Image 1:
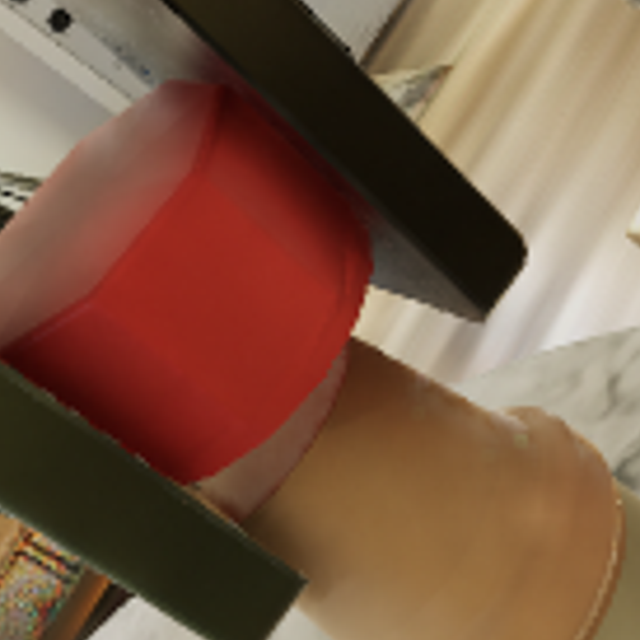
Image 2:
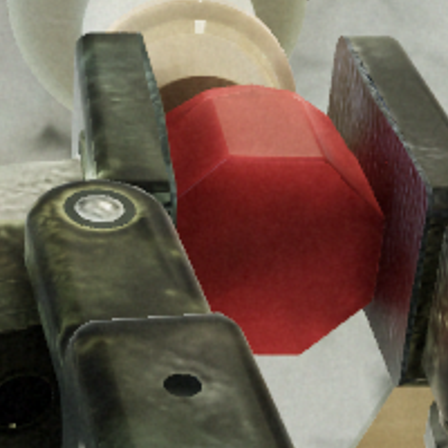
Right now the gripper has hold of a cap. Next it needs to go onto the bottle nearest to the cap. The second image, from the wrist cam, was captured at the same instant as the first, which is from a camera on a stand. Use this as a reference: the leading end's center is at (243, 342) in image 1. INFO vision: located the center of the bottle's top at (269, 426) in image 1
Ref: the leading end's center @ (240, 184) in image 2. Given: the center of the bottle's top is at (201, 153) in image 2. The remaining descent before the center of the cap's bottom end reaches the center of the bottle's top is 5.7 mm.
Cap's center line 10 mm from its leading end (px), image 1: (140, 255)
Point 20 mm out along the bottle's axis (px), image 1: (37, 268)
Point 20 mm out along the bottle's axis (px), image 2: (219, 217)
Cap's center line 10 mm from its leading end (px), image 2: (256, 234)
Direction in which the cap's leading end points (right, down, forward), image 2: [-0.07, -0.45, 0.89]
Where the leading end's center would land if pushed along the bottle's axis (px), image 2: (234, 167)
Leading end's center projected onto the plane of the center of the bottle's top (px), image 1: (305, 385)

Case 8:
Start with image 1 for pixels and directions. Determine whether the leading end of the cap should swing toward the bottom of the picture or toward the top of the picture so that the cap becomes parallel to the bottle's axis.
Up

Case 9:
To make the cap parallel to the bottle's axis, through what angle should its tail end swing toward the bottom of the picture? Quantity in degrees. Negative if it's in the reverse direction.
4

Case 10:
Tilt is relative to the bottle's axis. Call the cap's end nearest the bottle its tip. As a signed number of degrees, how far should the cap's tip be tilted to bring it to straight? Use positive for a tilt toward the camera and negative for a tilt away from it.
+11°

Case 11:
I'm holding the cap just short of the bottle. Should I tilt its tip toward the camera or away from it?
Toward the camera.

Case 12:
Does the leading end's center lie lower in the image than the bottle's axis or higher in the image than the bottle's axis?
Higher

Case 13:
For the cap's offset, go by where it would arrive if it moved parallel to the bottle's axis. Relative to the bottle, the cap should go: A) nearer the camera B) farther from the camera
B
